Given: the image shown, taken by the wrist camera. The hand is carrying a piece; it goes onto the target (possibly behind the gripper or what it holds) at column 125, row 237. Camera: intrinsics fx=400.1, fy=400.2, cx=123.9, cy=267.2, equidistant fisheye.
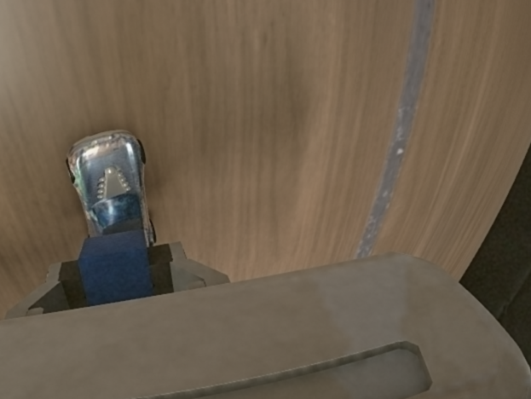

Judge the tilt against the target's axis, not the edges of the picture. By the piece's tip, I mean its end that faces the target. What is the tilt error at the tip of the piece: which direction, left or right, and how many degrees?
Right, 7°

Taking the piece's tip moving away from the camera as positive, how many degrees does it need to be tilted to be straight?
-27°

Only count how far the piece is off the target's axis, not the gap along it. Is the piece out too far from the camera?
No

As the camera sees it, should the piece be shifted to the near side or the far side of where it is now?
the far side

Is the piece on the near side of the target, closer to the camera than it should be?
Yes

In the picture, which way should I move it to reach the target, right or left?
right

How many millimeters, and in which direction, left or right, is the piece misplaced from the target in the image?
6.3 mm, left

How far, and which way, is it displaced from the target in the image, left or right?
6.3 mm left
